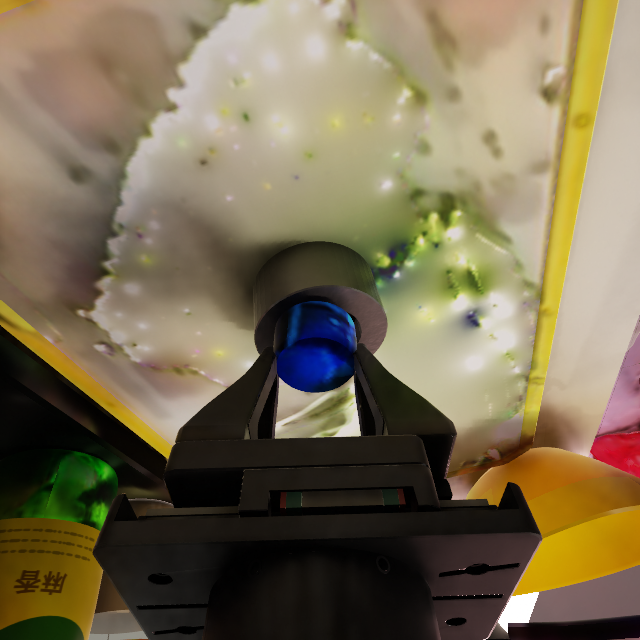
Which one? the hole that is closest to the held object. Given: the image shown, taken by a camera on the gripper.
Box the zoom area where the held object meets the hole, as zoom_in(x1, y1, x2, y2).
zoom_in(220, 230, 430, 440)
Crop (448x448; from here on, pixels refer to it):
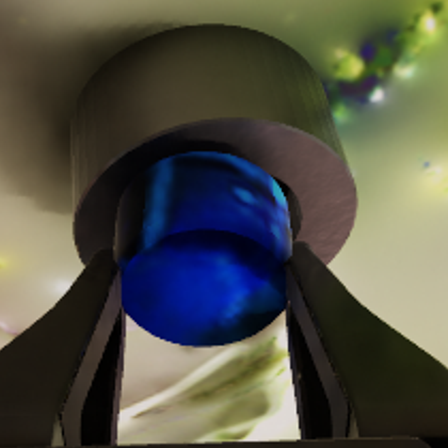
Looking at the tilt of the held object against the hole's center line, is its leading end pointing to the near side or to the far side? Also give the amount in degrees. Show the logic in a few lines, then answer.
Leading end at [202, 219]
20 mm back along its center line: [204, 286]
If it were straight, that would be at [214, 292]
The difference has a component of 7.0 px to the near side
At about 3.1 px/mm, that's 7.0 / 3.1 = 2.3 mm
Its back end leans asin(2.3 / 20) = 7° that way, so its leading end points to the far side
Answer: Far side, 7°
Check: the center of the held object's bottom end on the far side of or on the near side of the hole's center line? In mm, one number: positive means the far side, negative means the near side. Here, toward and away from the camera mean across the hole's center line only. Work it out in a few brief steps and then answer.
Leading end at [202, 219], hole at [217, 228]
Gap along the axis ≈ 5.7 mm
Pushed straight in, it lands at [199, 201]
Its miss has a component of 30.0 px to the near side
Scale that way ≈ 3.02 px/mm
Offset = 30.0 / 3.02 = 9.9 mm
Answer: -9.9
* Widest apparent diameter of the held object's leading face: 171 px
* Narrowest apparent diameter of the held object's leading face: 128 px
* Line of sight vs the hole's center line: 48°
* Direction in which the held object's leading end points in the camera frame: [-0.02, -0.64, 0.77]
